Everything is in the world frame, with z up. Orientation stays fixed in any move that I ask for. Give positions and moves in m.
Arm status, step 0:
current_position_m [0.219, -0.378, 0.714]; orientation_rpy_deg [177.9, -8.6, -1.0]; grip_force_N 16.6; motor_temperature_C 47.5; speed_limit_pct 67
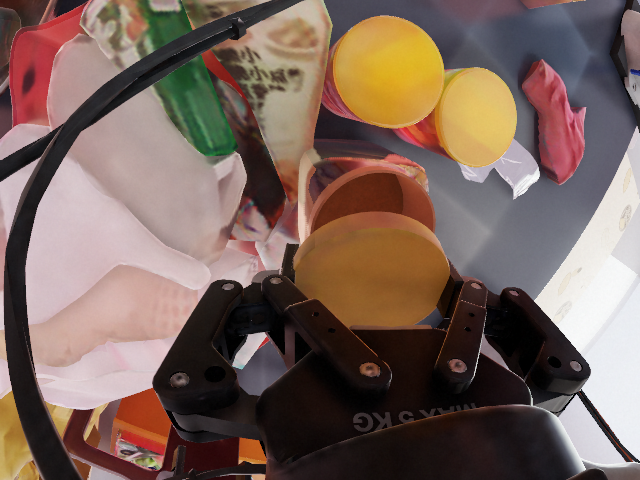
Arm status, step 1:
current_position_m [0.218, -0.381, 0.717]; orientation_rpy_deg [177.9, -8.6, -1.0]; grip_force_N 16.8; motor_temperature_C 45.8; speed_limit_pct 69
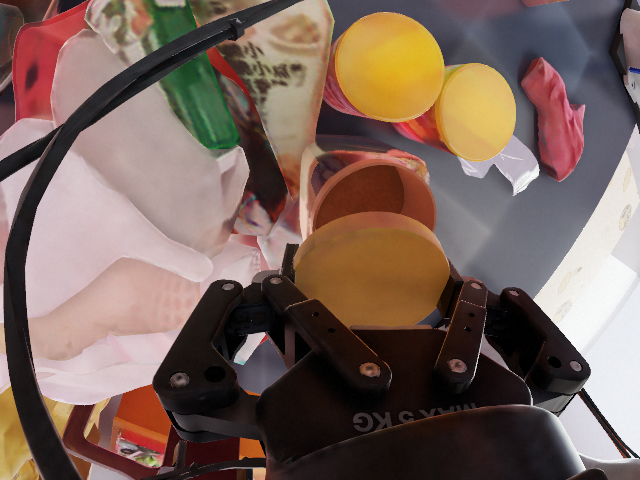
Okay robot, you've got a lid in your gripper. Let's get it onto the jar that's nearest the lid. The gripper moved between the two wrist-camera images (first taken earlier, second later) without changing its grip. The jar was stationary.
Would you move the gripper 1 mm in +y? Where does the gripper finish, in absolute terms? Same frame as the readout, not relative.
[0.218, -0.380, 0.717]
